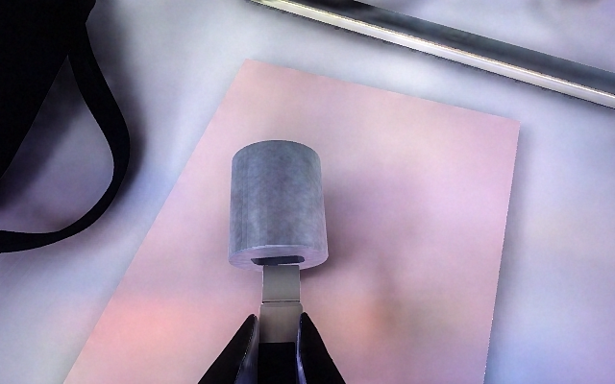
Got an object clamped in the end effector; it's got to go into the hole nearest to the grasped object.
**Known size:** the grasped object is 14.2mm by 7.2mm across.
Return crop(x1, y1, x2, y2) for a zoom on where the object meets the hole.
crop(170, 174, 380, 384)
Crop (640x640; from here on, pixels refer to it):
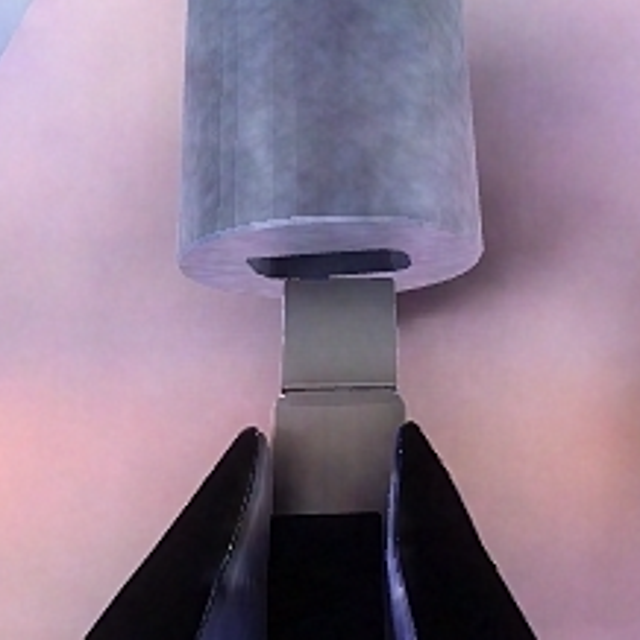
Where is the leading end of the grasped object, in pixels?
(339, 284)
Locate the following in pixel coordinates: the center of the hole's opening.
(331, 264)
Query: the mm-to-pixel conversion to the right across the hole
9.1
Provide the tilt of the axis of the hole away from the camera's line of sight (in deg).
76
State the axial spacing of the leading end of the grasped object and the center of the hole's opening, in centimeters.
0.23
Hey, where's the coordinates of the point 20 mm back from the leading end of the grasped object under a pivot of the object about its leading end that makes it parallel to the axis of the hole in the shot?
(344, 479)
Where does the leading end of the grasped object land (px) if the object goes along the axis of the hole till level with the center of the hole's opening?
(339, 263)
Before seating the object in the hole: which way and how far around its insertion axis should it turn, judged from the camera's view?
counterclockwise 8°
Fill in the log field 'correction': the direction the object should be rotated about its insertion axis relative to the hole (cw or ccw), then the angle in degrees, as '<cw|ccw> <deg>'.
ccw 8
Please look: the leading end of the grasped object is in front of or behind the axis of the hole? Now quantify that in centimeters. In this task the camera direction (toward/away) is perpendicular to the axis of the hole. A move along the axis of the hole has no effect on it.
0.04 cm in front
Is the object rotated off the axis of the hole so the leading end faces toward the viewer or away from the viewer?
away
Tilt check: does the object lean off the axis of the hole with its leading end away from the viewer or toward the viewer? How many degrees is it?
8° away
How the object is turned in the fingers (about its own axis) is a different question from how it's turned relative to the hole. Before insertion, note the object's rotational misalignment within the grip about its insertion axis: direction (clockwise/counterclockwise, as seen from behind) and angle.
Clockwise, 6°
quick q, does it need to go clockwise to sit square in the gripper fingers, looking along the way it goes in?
no
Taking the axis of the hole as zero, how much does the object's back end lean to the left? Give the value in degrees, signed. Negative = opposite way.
+1
